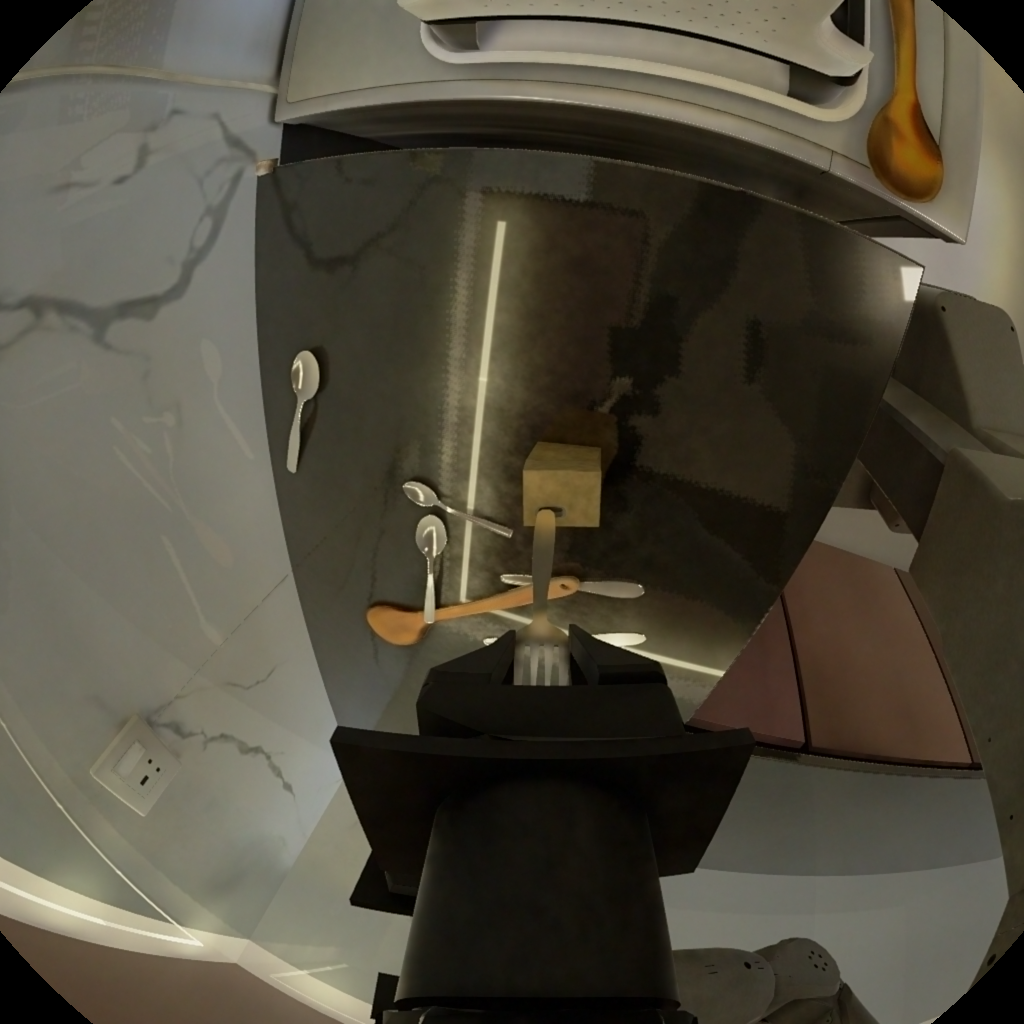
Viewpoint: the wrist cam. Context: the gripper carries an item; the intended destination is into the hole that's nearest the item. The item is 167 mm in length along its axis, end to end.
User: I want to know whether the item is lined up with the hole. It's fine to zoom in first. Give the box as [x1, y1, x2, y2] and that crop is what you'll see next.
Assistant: [480, 490, 580, 590]
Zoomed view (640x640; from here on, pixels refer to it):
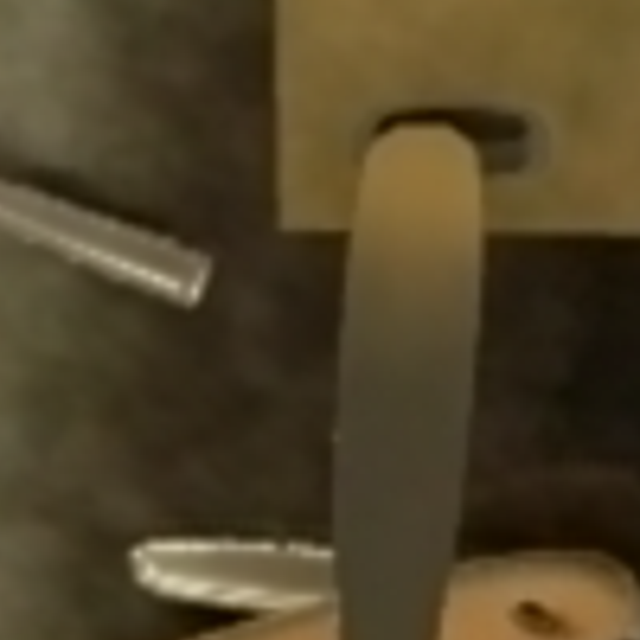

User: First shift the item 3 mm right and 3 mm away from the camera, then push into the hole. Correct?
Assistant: Not yet. Tilt the item's rear end 13° toward the camera, pivoting on its leading end. Then make that move, and push it straight in.

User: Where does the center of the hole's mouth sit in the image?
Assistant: (451, 142)

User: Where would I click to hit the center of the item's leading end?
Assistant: (423, 129)

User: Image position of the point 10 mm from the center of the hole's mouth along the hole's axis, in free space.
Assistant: (451, 171)

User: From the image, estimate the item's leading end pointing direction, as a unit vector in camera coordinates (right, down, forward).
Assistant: [0.08, -0.50, 0.86]

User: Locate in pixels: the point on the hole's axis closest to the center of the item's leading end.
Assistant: (451, 157)

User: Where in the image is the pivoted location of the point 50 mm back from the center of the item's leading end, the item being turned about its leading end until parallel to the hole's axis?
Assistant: (416, 293)

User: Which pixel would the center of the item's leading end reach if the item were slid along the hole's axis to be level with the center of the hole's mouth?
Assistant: (423, 114)
